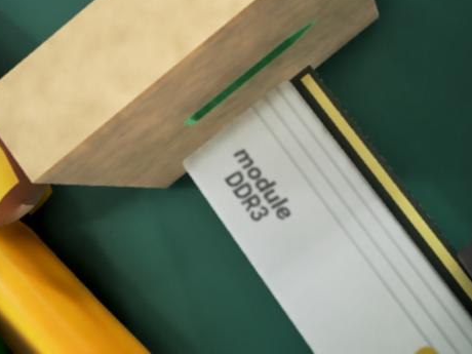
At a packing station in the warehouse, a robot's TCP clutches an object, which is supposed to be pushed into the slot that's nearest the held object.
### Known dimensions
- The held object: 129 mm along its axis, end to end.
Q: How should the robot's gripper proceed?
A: Swing the object's rear end 7° further from the camera, pivoting on its leading end. Move the object 6.0 mm to the right and 12.0 mm further from the camera. Then guide it straight in.
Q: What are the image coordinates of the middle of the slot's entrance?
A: [251, 72]
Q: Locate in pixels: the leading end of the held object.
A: [246, 114]
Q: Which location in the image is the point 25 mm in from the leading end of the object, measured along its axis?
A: [323, 219]
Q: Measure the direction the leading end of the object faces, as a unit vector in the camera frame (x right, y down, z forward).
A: [-0.56, -0.76, 0.32]
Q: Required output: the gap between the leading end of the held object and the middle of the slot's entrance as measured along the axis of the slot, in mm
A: 8.6 mm
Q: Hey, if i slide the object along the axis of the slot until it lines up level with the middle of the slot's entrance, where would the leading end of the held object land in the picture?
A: [219, 80]
